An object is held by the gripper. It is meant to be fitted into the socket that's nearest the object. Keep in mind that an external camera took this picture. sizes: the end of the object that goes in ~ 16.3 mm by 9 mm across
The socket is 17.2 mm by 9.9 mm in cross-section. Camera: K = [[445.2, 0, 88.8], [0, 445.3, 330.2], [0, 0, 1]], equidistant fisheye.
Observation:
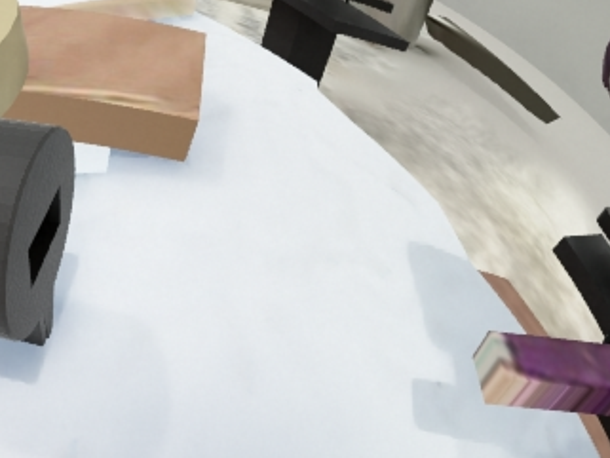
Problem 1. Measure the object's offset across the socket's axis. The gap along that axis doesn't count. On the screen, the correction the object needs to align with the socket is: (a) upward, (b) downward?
(a) upward

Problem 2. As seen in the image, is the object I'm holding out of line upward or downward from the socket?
downward

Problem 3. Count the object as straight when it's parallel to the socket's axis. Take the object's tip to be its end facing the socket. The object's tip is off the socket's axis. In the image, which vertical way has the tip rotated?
Down

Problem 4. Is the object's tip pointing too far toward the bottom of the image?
Yes

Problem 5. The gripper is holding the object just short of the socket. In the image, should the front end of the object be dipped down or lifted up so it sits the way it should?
up

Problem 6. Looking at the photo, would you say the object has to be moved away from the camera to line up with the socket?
No

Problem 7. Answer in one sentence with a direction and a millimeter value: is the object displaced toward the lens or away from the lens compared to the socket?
It is displaced 2 mm away from the lens.

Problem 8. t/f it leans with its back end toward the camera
true
